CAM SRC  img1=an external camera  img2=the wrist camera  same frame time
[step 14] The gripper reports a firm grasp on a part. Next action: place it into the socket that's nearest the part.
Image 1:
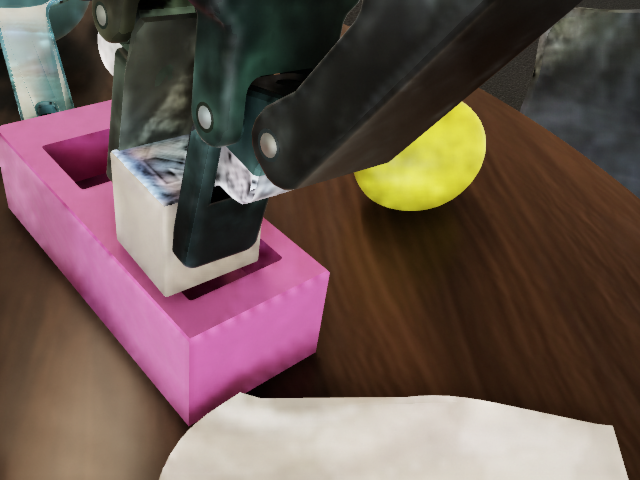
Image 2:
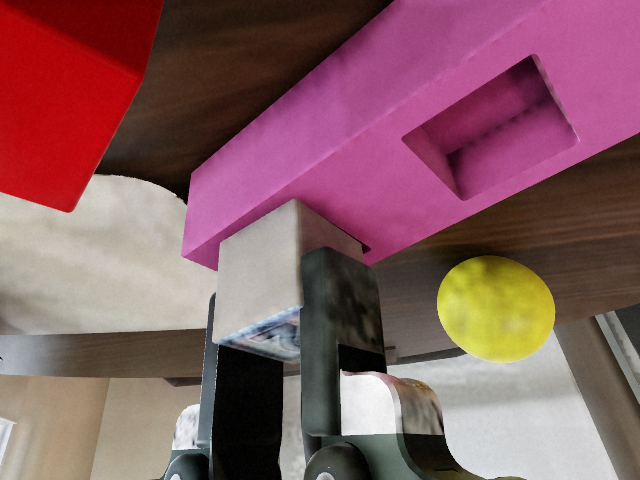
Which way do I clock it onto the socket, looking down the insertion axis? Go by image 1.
Counterclockwise
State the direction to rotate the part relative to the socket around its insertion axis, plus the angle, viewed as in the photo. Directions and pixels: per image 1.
counterclockwise, 2°
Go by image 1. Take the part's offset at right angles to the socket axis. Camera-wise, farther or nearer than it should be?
Nearer
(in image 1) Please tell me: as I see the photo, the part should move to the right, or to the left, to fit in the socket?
To the right
